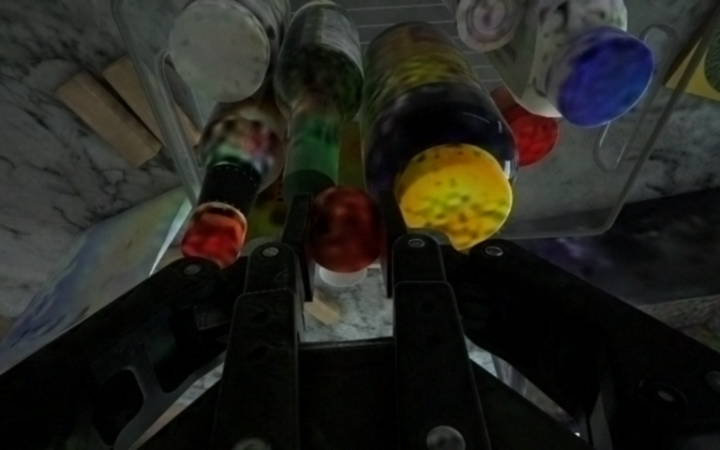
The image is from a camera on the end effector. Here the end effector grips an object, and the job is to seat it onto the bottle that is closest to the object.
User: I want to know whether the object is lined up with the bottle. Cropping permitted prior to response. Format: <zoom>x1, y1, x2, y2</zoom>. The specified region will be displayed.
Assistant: <zoom>270, 130, 500, 360</zoom>
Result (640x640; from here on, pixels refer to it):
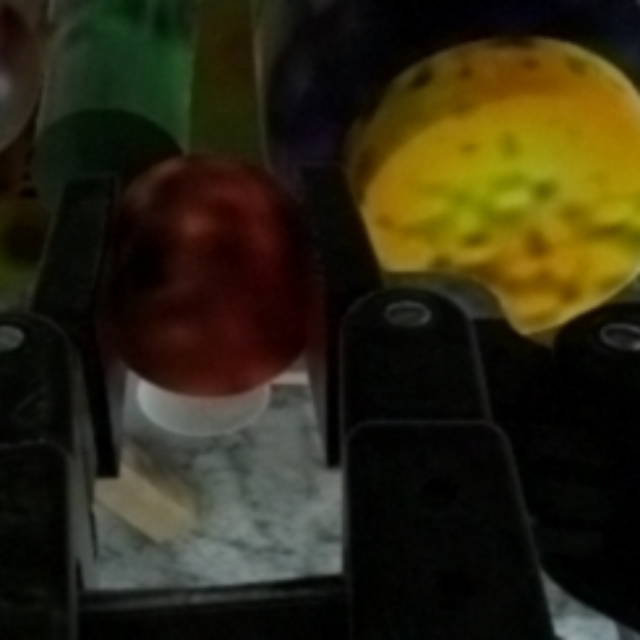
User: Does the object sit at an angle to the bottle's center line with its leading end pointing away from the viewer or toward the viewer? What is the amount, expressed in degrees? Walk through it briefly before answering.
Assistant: If it were straight, the object would be seen about 41° from end-on
It's seen about 36° from end-on
Its rear end leans 41 - 36 = 5° toward the viewer, so its leading end points away from the viewer
Answer: away, 5 deg
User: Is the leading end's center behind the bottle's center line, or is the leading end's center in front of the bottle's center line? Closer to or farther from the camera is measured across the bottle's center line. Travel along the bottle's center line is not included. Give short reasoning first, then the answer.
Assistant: Leading end at (206, 234), bottle at (109, 174)
Gap along the axis ≈ 9.7 mm
Pushed straight on, it lands at (205, 187)
Its miss has a component of 8.9 px away from the viewer
Scale that way ≈ 5.84 px/mm
Offset = 8.9 / 5.84 = 1.5 mm
Answer: behind
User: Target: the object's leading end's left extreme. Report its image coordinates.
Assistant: (109, 230)
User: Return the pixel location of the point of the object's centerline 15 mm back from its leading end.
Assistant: (208, 307)
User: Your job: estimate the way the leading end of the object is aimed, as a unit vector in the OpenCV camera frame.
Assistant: [-0.05, -0.60, 0.80]
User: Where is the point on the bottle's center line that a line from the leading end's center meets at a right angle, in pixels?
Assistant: (105, 220)
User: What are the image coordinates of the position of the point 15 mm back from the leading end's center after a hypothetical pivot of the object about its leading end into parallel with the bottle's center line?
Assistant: (207, 315)
